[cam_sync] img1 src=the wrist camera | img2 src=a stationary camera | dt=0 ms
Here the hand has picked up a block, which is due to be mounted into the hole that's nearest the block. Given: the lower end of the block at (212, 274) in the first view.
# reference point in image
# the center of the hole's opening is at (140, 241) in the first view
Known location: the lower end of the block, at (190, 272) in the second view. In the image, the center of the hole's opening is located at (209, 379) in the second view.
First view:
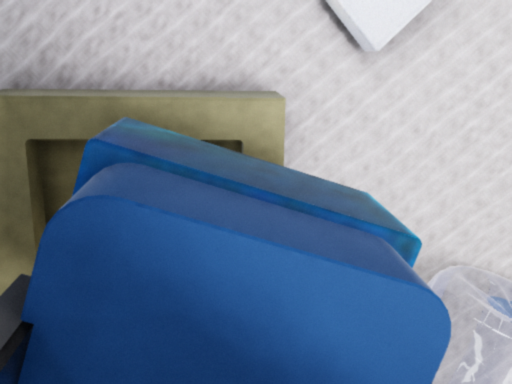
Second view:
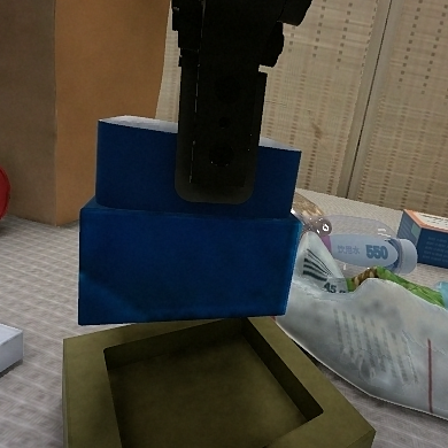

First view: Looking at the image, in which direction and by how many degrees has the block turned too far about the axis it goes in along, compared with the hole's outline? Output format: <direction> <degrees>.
clockwise 18
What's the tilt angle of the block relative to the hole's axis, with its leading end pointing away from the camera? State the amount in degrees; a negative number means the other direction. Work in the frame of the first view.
1
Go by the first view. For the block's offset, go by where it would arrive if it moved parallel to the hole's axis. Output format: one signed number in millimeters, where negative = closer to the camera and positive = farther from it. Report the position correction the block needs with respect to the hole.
8.9
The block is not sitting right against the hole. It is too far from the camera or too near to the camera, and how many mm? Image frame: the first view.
Too near to the camera, by 8.9 mm.
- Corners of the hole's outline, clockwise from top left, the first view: (24, 139), (243, 139), (241, 331), (43, 335)
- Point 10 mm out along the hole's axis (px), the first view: (135, 252)
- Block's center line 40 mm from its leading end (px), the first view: (211, 359)
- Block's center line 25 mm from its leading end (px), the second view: (196, 215)
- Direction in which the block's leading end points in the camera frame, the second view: [-0.17, 0.96, 0.23]
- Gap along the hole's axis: 35.1 mm
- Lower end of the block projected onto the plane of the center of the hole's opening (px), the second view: (181, 343)
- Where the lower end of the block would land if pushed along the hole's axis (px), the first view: (213, 230)
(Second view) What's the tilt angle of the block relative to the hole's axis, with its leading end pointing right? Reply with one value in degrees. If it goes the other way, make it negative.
1
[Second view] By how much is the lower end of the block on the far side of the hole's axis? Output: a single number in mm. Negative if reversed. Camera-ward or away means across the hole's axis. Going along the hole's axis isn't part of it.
19.6
